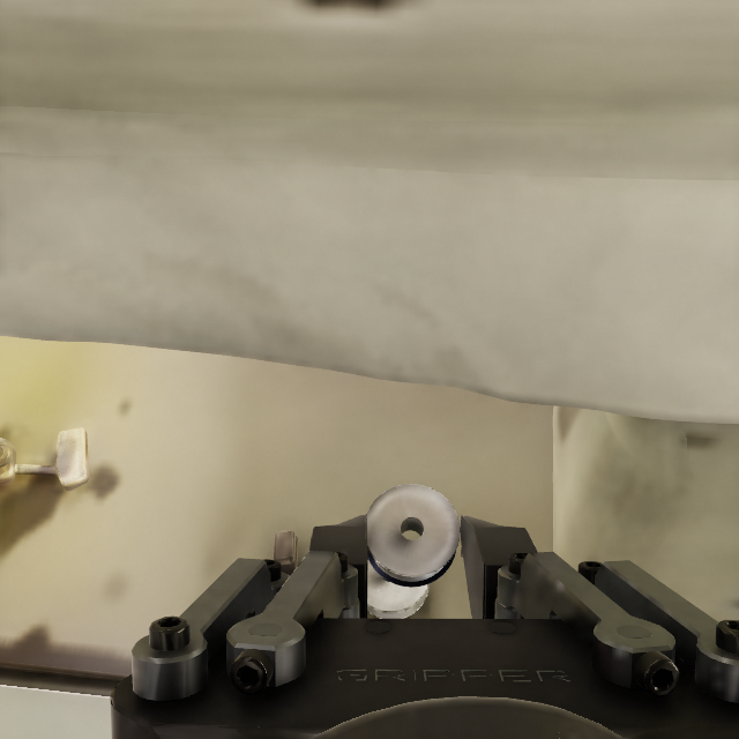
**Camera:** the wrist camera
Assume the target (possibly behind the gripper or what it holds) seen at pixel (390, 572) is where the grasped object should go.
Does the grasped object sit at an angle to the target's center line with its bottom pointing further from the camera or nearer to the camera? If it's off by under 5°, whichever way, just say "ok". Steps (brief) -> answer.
If it were straight, the grasped object would be seen about 20° from end-on
It's seen about 19° from end-on
Its top leans 20 - 19 = 1° nearer to the camera, so its bottom points further from the camera
=> ok
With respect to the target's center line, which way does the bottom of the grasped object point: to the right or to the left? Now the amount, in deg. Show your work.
Bottom at (410, 541)
10 mm back along its center line: (412, 529)
If it were straight, that would be at (410, 528)
The difference has a component of 2.0 px to the right
At about 3.75 px/mm, that's 2.0 / 3.75 = 0.5 mm
Its top leans asin(0.5 / 10) = 3° that way, so its bottom points to the left
=> left, 3°
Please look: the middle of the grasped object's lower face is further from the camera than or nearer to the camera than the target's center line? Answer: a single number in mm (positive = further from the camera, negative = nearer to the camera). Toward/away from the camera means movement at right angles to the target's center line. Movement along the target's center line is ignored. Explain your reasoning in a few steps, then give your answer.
Bottom at (410, 541), target at (390, 572)
Gap along the axis ≈ 48.3 mm
Pushed straight on, it lands at (412, 592)
Its miss has a component of 21.3 px nearer to the camera
Scale that way ≈ 3.01 px/mm
Offset = 21.3 / 3.01 = 7.1 mm
=> -7.1
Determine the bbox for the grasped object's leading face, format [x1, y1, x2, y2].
[364, 498, 456, 587]
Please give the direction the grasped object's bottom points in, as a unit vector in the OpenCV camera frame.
[0.00, 0.50, 0.86]
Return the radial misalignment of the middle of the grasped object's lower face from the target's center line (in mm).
9.6 mm
